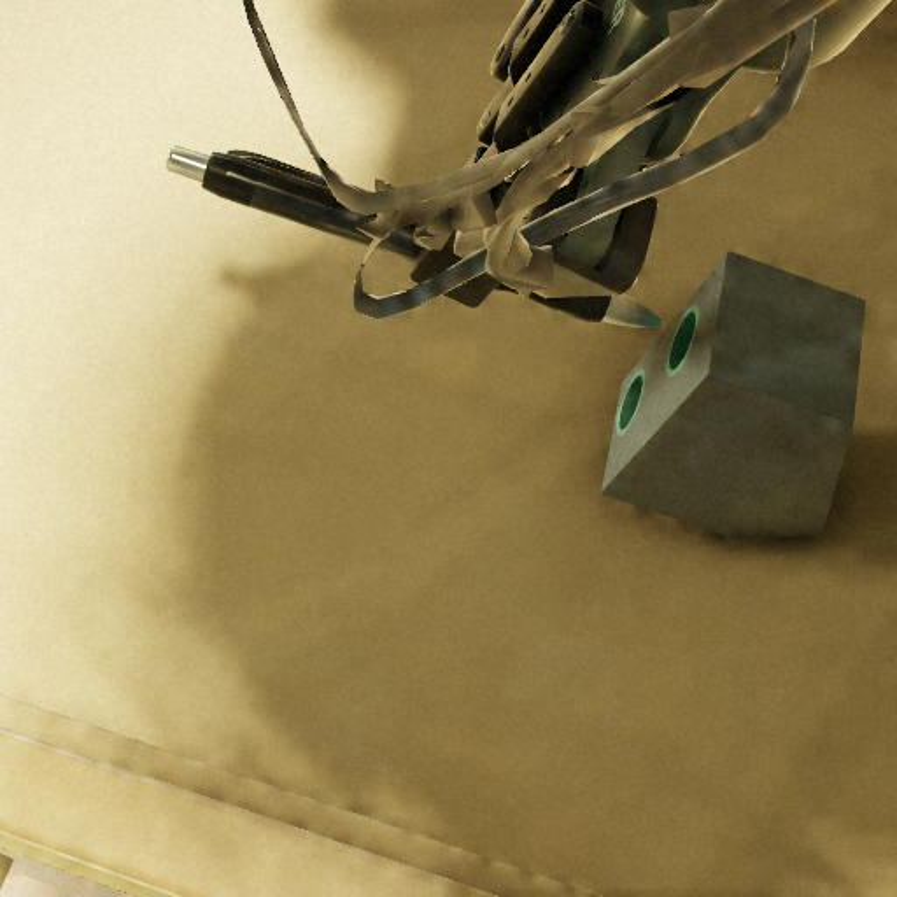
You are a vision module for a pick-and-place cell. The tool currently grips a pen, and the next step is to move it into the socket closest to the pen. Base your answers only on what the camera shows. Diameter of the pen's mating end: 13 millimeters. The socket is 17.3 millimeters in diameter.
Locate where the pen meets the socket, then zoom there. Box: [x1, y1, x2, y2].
[520, 260, 730, 470]
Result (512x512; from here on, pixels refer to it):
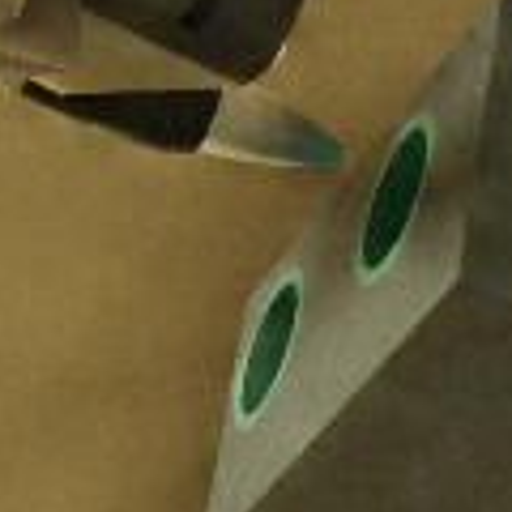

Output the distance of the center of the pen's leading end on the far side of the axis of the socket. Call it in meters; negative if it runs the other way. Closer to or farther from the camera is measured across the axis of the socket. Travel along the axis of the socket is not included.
0.0069

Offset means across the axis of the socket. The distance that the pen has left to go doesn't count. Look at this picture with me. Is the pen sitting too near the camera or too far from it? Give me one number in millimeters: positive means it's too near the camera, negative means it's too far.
-6.9 mm

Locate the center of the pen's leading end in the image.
(341, 155)

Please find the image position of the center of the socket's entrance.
(394, 198)

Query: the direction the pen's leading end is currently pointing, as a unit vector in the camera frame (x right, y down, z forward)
[0.94, 0.30, 0.14]

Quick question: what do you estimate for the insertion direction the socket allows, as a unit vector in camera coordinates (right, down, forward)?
[0.94, 0.31, 0.14]

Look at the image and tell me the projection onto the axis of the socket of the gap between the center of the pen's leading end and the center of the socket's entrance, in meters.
0.0058

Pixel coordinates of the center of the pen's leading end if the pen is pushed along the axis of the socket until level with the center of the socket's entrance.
(388, 171)

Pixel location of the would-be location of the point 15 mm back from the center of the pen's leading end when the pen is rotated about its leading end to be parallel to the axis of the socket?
(222, 113)
